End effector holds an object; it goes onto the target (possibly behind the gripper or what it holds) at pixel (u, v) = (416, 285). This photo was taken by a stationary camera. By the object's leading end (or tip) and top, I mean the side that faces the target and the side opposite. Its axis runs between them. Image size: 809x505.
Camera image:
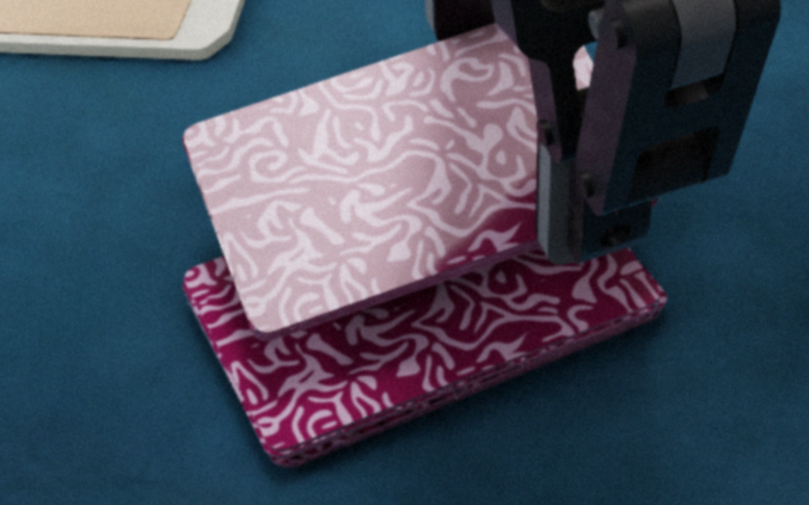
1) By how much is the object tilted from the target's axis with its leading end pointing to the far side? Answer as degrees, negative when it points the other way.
10

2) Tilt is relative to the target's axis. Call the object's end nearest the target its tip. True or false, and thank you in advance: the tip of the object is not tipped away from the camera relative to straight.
False

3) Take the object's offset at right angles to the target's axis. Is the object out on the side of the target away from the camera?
Yes

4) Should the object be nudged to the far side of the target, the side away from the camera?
No

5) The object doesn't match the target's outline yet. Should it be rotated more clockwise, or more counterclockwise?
It should be rotated more counterclockwise.

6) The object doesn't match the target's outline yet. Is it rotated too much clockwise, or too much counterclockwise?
It's rotated too much clockwise.

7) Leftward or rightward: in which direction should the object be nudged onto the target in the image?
Leftward

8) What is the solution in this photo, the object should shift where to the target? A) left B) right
A
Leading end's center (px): x=417, y=171
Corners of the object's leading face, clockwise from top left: x=182, y=138, x=561, y=13, x=666, y=205, x=257, y=346
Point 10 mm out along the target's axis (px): x=412, y=252
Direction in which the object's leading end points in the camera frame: [0.11, 0.61, 0.79]
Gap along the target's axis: 19 mm
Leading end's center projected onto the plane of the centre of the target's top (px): x=425, y=234
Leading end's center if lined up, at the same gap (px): x=407, y=222
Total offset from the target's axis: 15 mm
